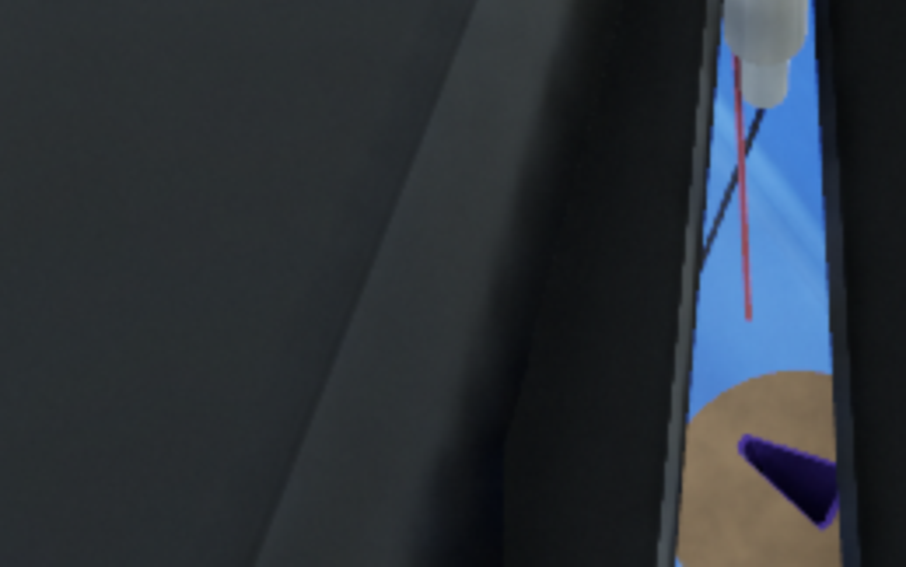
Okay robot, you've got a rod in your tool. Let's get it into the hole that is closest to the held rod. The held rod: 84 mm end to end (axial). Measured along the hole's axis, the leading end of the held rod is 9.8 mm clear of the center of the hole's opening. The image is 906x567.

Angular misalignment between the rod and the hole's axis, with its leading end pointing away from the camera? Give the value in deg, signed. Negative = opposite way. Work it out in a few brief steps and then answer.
Leading end at [719, 307]
20 mm back along its center line: [718, 124]
If it were straight, that would be at [636, 113]
The difference has a component of 36.5 px nearer to the camera
At about 14.02 px/mm, that's 36.5 / 14.02 = 2.6 mm
Its back end leans asin(2.6 / 20) = 7° that way, so its leading end points further from the camera
=> +7

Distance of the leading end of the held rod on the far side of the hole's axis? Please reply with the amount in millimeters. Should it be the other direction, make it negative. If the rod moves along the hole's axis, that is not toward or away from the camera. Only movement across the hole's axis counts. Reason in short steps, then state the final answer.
Leading end at [719, 307], hole at [784, 481]
Gap along the axis ≈ 9.8 mm
Pushed straight in, it lands at [754, 390]
Its miss has a component of 95.5 px further from the camera
Scale that way ≈ 13.77 px/mm
Offset = 95.5 / 13.77 = 6.9 mm
=> +6.9

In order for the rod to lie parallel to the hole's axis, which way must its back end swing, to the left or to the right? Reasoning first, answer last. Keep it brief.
Leading end at [719, 307]
20 mm back along its center line: [718, 124]
If it were straight, that would be at [636, 113]
The difference has a component of 70.4 px to the right
At about 18.11 px/mm, that's 70.4 / 18.11 = 3.9 mm
Its back end leans asin(3.9 / 20) = 11° that way, so its leading end points to the left
=> Left

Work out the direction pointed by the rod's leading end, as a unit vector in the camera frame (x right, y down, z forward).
[0.02, 0.64, 0.77]

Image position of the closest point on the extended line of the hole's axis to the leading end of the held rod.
[748, 400]
